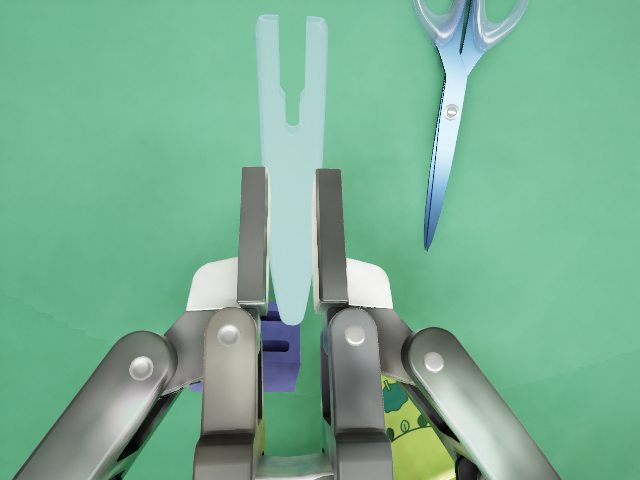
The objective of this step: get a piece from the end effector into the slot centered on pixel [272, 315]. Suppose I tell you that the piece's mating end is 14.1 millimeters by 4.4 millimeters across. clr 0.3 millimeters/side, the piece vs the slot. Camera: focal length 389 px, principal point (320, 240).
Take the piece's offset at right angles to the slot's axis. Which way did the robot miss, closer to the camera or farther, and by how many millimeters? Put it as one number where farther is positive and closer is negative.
-5.3 mm
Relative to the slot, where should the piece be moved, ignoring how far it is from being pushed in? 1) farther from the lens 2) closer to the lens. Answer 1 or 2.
1
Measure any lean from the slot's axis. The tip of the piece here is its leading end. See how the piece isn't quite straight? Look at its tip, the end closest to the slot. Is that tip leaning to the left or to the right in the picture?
Right
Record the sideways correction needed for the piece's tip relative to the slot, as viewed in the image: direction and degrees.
Left, 6°
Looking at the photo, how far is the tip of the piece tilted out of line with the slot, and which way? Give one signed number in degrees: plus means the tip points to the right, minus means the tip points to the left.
6°
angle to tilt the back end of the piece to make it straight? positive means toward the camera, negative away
+4°
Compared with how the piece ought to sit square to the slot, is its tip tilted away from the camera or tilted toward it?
Toward it
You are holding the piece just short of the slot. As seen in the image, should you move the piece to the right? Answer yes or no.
No
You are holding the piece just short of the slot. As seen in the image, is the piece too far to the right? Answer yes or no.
Yes
